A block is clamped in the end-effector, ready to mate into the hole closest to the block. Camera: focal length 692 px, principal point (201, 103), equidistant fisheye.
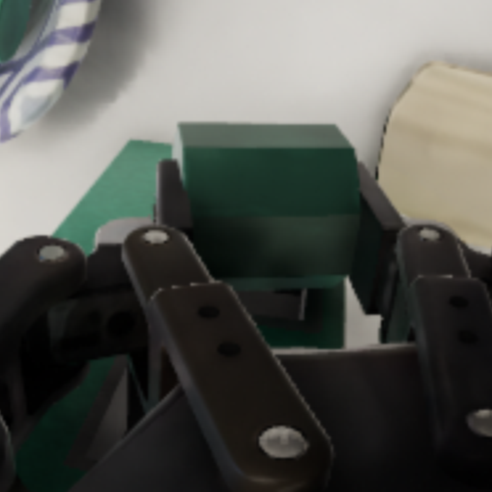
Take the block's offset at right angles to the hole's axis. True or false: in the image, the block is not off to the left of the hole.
True

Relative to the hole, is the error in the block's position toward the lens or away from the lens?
Toward the lens

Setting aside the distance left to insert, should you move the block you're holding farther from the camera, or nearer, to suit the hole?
Farther

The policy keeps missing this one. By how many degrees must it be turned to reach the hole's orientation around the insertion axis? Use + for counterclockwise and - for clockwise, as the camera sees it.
-17°

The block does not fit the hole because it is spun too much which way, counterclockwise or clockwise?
counterclockwise

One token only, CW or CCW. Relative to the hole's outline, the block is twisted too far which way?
CCW
